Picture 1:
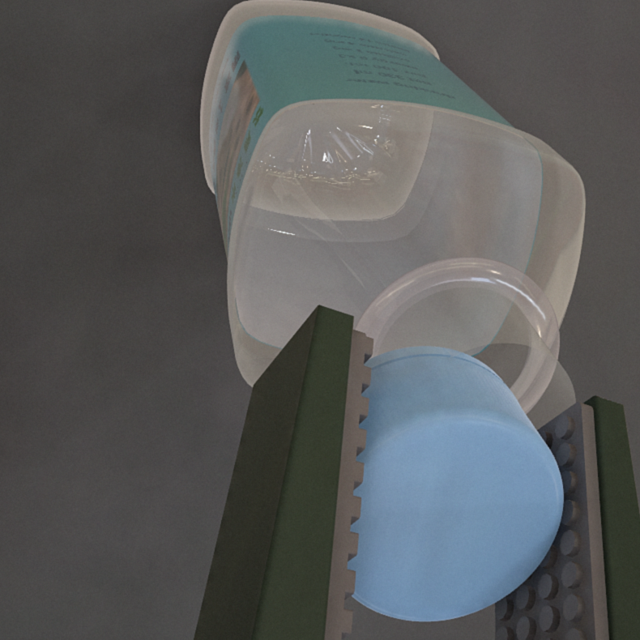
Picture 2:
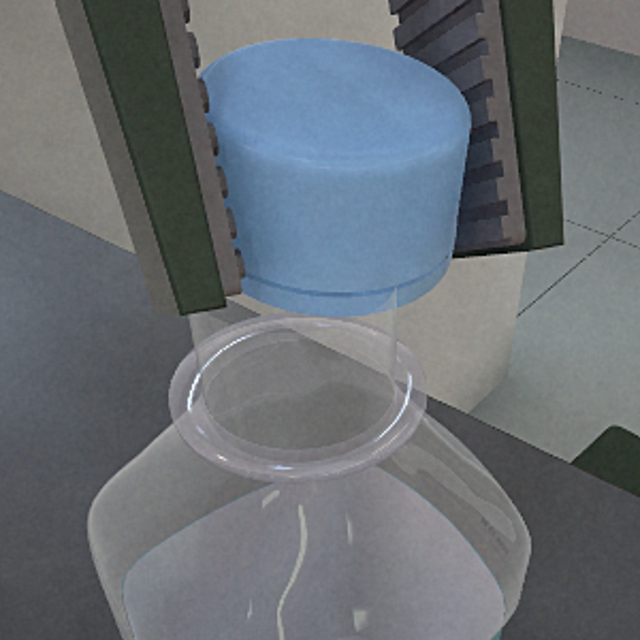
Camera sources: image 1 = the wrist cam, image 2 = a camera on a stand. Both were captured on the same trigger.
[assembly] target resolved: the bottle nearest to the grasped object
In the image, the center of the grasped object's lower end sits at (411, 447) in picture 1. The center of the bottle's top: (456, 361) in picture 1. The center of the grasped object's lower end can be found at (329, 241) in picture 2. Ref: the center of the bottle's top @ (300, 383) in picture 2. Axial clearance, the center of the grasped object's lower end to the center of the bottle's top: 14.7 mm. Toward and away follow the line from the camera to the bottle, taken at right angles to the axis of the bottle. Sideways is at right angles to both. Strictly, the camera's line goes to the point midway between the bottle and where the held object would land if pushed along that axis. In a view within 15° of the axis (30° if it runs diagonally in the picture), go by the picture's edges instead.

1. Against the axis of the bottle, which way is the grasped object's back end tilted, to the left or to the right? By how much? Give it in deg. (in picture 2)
3° right
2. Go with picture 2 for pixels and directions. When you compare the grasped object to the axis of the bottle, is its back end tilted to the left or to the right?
Right
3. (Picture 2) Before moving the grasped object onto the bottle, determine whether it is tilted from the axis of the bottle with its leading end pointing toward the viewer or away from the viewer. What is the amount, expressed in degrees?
3° away
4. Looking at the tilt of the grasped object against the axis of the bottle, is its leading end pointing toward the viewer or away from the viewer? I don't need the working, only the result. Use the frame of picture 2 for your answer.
Away
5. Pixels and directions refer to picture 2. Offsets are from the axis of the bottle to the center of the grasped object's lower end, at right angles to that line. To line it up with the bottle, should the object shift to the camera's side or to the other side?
the camera's side
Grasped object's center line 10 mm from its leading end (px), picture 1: (430, 486)
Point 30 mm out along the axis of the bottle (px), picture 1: (521, 478)
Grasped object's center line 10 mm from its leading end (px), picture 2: (331, 167)
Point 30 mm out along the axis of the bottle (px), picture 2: (284, 160)
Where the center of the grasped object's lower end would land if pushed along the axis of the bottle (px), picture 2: (332, 335)
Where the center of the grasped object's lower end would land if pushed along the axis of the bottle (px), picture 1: (389, 392)
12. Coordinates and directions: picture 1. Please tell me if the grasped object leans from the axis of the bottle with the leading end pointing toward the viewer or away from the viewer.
Away
